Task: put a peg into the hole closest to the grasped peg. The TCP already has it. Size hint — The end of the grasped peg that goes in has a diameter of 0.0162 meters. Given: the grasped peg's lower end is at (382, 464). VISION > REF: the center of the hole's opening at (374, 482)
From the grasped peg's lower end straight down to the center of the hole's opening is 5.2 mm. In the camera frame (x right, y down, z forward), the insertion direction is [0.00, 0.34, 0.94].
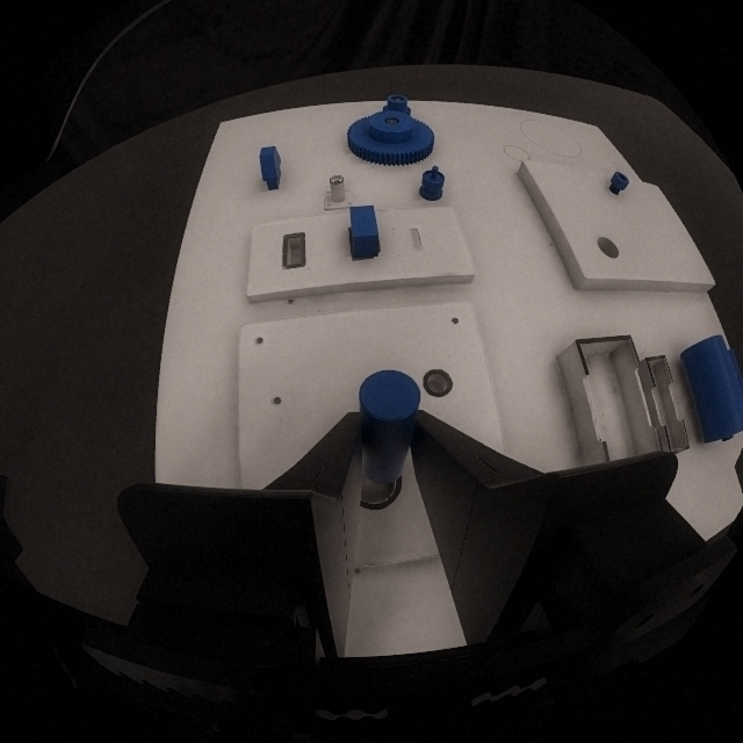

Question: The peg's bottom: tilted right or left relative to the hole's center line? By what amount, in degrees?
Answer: 0 degrees
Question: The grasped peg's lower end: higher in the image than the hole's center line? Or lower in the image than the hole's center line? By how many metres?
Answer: 0.0066 m higher
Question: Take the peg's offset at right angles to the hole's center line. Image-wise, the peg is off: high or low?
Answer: High
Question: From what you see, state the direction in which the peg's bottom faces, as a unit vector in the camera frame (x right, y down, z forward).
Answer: [-0.01, 0.60, 0.80]
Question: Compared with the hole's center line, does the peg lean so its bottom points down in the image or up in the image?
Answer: down
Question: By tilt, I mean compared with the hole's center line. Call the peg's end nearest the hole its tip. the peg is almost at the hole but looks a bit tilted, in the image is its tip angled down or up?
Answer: its tip is angled down.
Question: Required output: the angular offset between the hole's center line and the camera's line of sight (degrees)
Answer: 2
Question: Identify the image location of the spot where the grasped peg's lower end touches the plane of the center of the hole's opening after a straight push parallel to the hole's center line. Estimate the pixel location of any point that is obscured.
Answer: (382, 465)
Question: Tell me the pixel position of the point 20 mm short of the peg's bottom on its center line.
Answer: (385, 442)
